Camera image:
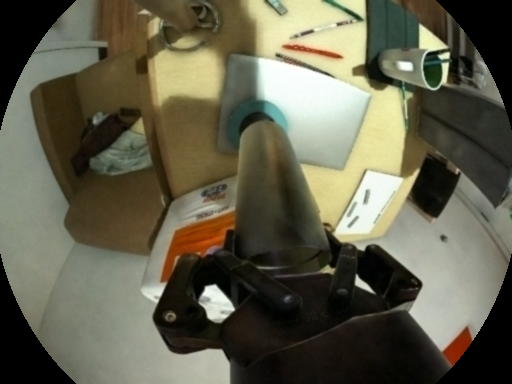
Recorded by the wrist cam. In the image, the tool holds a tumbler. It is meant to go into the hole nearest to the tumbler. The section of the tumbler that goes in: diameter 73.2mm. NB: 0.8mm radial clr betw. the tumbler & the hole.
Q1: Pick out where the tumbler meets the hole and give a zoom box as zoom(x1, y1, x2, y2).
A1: zoom(140, 40, 420, 320)
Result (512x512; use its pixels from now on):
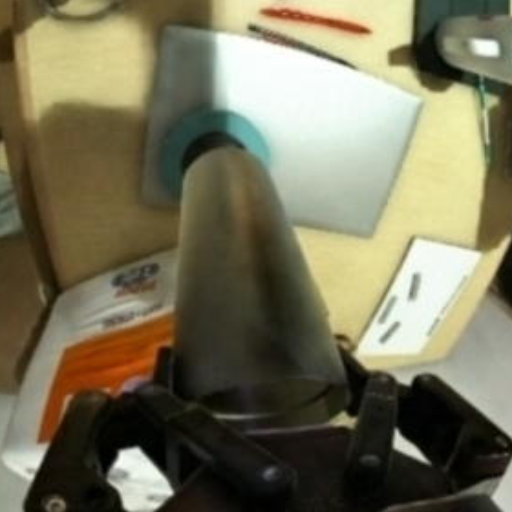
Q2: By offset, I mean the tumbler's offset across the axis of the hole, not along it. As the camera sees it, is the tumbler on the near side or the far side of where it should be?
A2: the near side
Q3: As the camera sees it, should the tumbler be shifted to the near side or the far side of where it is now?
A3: the far side
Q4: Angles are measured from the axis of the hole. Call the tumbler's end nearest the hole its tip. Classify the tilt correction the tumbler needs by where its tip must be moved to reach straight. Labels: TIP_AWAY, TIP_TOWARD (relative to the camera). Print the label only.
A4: TIP_AWAY
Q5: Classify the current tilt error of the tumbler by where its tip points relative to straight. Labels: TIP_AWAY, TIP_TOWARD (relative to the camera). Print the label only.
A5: TIP_TOWARD
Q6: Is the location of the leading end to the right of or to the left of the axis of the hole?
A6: Right
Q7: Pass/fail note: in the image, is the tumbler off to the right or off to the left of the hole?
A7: Off to the right
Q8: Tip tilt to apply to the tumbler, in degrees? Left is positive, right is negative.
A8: +3°
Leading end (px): x=227, y=186
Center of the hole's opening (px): x=216, y=165
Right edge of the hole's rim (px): x=248, y=158
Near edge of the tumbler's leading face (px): x=217, y=147
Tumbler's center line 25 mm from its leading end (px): x=230, y=202
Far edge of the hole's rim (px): x=224, y=194
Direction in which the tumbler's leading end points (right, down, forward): [-0.05, -0.72, 0.69]
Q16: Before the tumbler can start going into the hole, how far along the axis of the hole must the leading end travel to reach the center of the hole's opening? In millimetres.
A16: Hard to tell from this far: roughly 99 to 139 mm. A closer look would settle it.
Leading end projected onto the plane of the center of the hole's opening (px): x=217, y=151
